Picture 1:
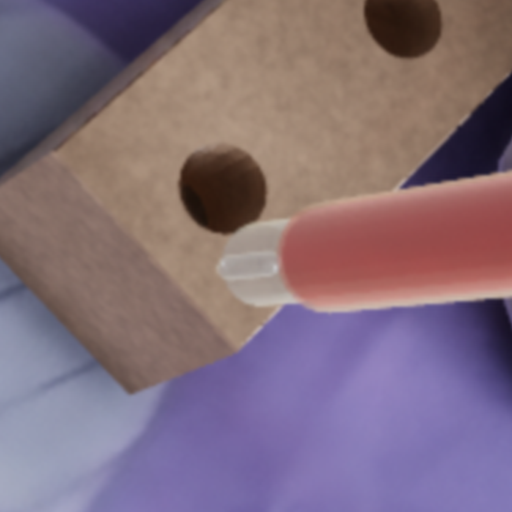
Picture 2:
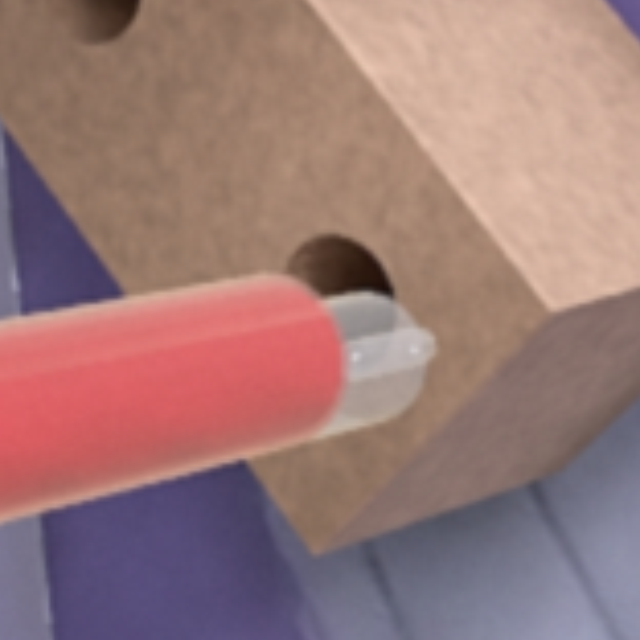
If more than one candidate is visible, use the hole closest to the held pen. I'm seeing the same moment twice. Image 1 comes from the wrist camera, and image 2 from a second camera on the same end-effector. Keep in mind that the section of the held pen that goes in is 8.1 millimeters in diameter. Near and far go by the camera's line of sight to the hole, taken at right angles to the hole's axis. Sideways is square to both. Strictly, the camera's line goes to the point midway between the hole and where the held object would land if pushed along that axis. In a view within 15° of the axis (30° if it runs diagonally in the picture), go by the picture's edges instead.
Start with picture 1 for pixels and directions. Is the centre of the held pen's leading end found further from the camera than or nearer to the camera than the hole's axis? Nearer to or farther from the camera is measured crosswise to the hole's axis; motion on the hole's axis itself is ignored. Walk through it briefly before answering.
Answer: Picture 1: leading end at [223, 268], hole at [223, 188]
Picture 2: leading end at [426, 343], hole at [337, 306]
Let g be the gap along the axis, d the offset away from picture 1's camera, and s the offset downward in picture 1
s ≈ 7.2 mm
In picture 1 it looks -3.9 mm out along the axis: 0.44 g + 0.9 d - 0.03 s = -3.9
In picture 2 it looks -4.8 mm out along the axis: 0.62 g + 0.15 d - 0.77 s = -4.8
Solving: g = 2.5 mm, d = -5.3 mm
Final answer: Nearer
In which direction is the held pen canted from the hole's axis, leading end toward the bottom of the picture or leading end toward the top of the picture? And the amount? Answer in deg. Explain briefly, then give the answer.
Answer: Leading end at [223, 268]
50 mm back along its center line: [500, 233]
If it were straight, that would be at [463, 155]
The difference has a component of 86.7 px toward the bottom of the picture
At about 12.02 px/mm, that's 86.7 / 12.02 = 7.2 mm
Its rear end leans asin(7.2 / 50) = 8° that way, so its leading end points toward the top of the picture
Final answer: 8° up
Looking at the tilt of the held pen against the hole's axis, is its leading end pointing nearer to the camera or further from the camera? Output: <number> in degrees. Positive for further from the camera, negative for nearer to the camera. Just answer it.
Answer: 0
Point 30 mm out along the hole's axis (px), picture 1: [352, 118]
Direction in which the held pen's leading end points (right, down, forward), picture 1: [-0.63, 0.10, 0.77]
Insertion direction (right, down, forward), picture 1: [-0.57, 0.23, 0.79]
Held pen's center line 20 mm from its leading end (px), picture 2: [262, 381]
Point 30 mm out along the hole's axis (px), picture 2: [30, 385]
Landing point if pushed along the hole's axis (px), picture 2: [448, 337]
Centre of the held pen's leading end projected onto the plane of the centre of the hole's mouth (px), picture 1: [214, 273]
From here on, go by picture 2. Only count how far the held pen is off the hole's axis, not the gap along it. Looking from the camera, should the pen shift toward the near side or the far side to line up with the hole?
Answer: Far side
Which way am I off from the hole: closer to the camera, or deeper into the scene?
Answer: Closer to the camera.
